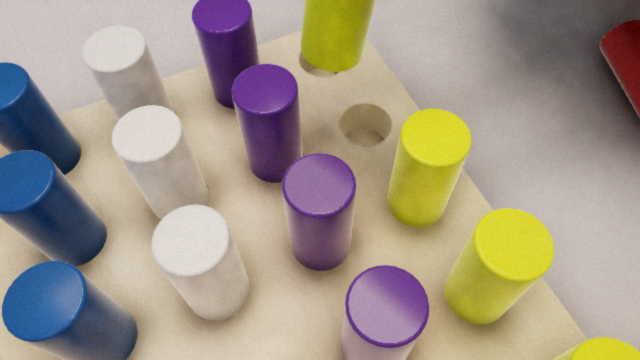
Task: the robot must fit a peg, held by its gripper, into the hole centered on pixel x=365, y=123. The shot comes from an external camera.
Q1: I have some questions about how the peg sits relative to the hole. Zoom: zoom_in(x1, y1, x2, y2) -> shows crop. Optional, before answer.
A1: zoom_in(190, 0, 440, 250)
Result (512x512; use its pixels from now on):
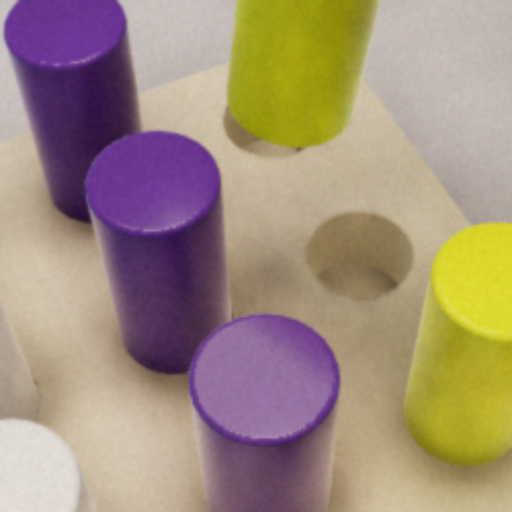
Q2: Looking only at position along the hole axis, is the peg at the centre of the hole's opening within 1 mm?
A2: no
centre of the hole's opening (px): [359, 252]
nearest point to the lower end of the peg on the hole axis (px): [375, 106]
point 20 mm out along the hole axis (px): [370, 151]
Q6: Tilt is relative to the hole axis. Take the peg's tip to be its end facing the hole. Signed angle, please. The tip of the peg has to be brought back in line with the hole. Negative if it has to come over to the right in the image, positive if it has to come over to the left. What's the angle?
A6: -6°
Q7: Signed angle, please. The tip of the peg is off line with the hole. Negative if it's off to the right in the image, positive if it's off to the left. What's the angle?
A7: 6°
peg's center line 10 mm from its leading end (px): [302, 31]
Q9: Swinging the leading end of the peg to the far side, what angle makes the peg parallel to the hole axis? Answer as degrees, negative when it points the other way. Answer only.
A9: 4
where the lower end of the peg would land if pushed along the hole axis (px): [288, 249]
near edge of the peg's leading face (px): [286, 149]
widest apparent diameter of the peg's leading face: 129 px
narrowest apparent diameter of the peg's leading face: 89 px
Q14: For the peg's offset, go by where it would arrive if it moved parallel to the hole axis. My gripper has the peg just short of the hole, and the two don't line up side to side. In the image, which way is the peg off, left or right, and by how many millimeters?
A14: Left, 9.4 mm
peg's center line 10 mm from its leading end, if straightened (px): [291, 34]
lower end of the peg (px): [290, 103]
